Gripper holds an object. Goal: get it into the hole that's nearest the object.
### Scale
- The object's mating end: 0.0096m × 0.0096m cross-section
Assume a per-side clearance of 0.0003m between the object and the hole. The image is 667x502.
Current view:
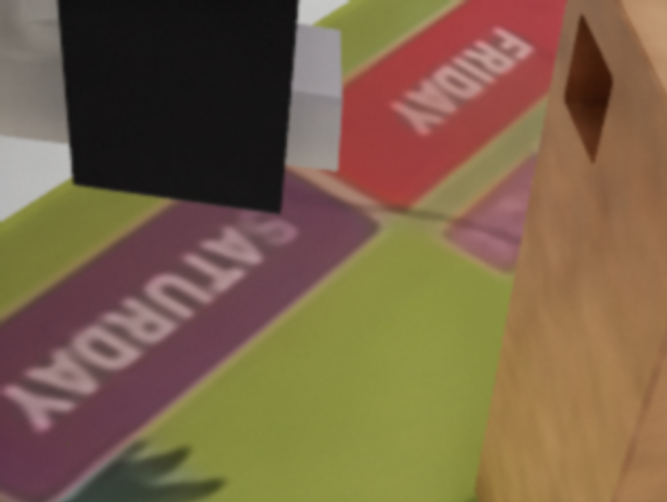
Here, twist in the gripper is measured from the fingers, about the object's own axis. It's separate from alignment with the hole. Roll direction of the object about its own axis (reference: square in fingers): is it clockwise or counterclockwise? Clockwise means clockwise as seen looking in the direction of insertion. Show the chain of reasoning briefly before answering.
Across its leading end, its midline runs from (336, 137) to (341, 63)
Square in the fingers, that would run from (336, 142) to (341, 59)
So it's rolled about 7° clockwise
Answer: Clockwise
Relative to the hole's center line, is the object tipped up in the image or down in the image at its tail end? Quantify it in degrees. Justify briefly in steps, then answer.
Leading end at (338, 101)
20 mm back along its center line: (81, 64)
If it were straight, that would be at (83, 95)
The difference has a component of 31.7 px up in the image
At about 13.3 px/mm, that's 31.7 / 13.3 = 2.4 mm
Its tail end leans asin(2.4 / 20) = 7° that way, so its leading end points down in the image
Answer: Up, 7 degrees
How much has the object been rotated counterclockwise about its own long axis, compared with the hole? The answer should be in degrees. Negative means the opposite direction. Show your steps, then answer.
Across its leading end, its midline runs from (336, 137) to (341, 63)
Matched to the hole, that would run from (336, 142) to (341, 58)
So it's rolled about 8° clockwise
Answer: -8
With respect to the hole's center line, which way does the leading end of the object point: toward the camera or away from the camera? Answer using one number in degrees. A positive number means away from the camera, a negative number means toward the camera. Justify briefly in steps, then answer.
If it were straight, the object would be seen about 79° from end-on
It's seen about 87° from end-on
Its tail end leans 87 - 79 = 8° away from the camera, so its leading end points toward the camera
Answer: -8
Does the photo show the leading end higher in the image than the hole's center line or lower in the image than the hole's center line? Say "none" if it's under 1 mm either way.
Lower
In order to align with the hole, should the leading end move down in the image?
No
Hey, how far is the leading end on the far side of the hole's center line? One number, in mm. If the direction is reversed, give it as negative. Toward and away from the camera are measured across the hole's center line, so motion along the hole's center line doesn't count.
-2.7
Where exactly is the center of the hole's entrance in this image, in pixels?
(587, 89)
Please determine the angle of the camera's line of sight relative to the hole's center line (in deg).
70 degrees
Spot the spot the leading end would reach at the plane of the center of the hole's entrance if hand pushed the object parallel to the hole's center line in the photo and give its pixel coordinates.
(597, 108)
